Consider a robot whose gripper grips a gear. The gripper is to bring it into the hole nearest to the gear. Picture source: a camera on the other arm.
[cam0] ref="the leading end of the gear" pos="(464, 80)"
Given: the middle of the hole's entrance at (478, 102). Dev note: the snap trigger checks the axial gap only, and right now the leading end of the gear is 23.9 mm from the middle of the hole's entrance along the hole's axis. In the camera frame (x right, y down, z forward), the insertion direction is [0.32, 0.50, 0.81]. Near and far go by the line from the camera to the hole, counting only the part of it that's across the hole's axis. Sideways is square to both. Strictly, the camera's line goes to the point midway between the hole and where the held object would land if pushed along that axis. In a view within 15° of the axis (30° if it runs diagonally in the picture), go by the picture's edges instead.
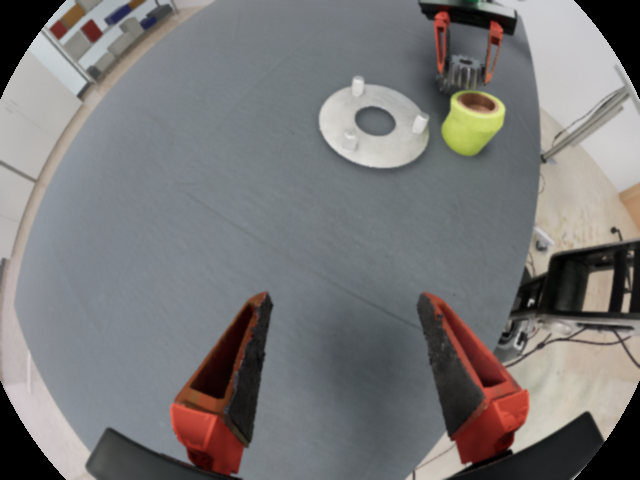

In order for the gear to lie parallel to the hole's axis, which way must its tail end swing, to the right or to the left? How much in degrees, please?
4° left
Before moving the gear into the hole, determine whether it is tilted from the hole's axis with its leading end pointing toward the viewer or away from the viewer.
Away
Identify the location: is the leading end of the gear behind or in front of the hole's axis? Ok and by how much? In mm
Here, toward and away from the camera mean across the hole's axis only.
Hard to tell from this view: probably between 1.0 mm behind and 12.0 mm behind. I'd look again from closer, or from another side.
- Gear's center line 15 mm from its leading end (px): (465, 69)
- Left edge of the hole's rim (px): (460, 99)
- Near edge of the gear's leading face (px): (463, 88)
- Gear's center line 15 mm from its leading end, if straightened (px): (464, 69)
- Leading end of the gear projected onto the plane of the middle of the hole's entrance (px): (464, 98)
